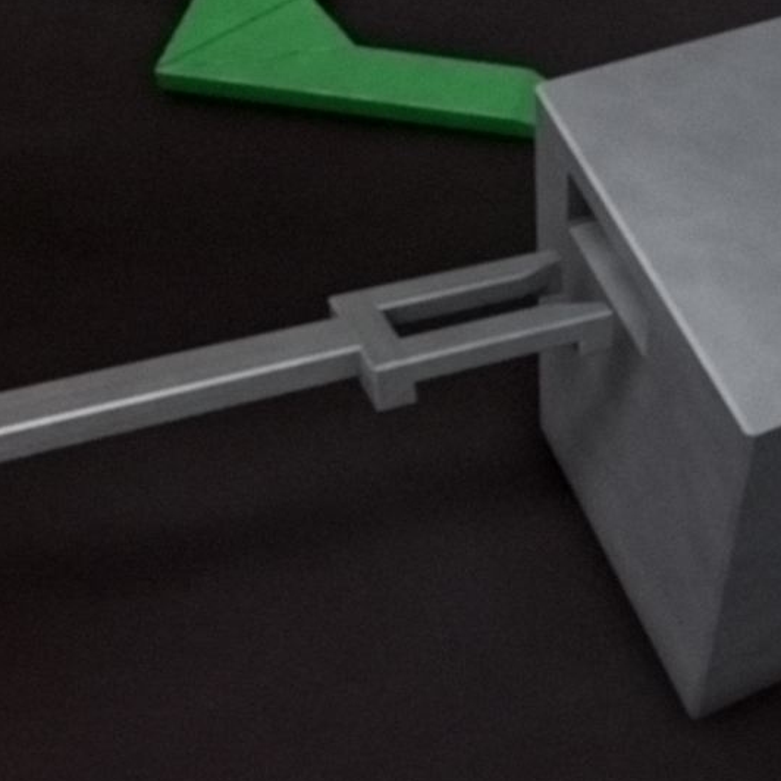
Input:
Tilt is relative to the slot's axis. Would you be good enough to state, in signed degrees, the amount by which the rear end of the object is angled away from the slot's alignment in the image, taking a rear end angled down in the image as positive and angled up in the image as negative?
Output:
-5°
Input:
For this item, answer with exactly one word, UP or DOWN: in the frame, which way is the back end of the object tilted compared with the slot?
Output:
UP
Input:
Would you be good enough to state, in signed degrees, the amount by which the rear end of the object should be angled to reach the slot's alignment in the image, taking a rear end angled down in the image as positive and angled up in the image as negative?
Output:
+5°
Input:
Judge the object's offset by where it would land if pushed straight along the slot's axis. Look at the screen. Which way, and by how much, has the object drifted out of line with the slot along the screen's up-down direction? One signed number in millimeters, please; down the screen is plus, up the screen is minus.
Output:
+2.4 mm
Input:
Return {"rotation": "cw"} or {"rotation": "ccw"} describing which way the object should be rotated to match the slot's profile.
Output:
{"rotation": "cw"}
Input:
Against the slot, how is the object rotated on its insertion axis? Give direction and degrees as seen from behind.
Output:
Anticlockwise 22°
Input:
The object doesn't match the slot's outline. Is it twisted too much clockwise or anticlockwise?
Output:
anticlockwise
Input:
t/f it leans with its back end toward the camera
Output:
true
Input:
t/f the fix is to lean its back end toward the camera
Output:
false
